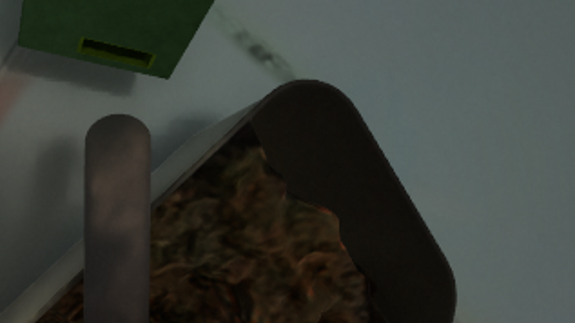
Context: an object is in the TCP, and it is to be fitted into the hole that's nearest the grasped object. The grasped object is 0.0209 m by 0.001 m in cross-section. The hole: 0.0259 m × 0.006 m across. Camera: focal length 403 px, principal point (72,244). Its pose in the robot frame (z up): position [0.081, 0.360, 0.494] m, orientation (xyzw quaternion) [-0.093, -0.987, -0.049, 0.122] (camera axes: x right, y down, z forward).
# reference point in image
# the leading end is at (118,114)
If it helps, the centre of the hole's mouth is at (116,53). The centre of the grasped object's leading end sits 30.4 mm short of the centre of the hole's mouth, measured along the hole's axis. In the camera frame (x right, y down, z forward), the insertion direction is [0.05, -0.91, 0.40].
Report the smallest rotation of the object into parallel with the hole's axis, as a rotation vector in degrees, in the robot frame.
[1, 0, 0]
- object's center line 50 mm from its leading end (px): (116,258)

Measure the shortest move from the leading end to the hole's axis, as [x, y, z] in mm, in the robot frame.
[-0.1, 1.2, -2.2]

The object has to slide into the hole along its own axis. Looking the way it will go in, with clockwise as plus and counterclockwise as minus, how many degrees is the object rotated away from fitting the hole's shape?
-19°

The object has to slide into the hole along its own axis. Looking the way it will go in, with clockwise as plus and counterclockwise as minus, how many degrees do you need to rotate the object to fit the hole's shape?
+19°

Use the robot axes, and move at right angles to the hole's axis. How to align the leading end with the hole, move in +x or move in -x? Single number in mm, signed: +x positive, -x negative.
-0.1
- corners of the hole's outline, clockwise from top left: (84,38), (153,54), (147,67), (80,52)

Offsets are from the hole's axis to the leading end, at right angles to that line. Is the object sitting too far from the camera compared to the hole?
No

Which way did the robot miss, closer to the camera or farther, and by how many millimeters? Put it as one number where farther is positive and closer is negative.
-2.4 mm

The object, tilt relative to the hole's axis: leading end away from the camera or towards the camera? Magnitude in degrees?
towards, 1 degree

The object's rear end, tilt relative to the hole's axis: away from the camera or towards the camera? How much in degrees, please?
away, 1 degree
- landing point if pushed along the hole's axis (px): (118,47)
